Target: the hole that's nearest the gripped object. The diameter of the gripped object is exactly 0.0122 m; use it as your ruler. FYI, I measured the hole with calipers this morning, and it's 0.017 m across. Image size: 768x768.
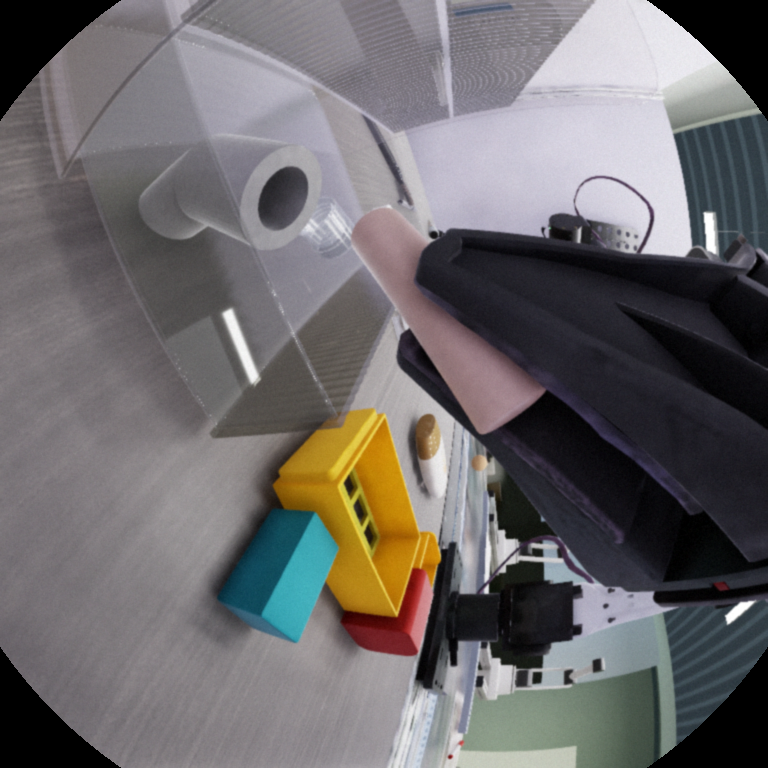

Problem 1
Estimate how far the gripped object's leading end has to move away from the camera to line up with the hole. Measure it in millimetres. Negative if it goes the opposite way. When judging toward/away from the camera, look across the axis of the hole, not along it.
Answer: 0
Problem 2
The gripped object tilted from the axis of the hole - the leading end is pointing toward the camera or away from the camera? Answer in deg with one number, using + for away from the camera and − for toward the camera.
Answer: 24.6
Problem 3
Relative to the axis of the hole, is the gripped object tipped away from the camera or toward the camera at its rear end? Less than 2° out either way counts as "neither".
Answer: toward
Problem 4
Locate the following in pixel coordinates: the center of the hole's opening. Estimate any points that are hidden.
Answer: (284, 199)
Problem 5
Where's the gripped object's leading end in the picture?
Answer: (378, 232)
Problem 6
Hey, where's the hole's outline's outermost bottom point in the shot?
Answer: (272, 230)
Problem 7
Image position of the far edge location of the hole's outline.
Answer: (304, 205)
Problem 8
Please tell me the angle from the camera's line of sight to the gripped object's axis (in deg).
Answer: 43.8°
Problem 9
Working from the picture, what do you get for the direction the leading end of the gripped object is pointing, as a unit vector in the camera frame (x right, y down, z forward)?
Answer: [-0.46, -0.80, 0.39]
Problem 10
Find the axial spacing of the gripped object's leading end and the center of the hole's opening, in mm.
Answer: 27 mm
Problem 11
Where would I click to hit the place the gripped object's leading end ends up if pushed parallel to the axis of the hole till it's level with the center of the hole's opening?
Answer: (285, 197)
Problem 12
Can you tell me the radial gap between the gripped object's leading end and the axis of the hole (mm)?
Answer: 1 mm
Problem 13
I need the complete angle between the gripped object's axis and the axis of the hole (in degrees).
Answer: 29.8°
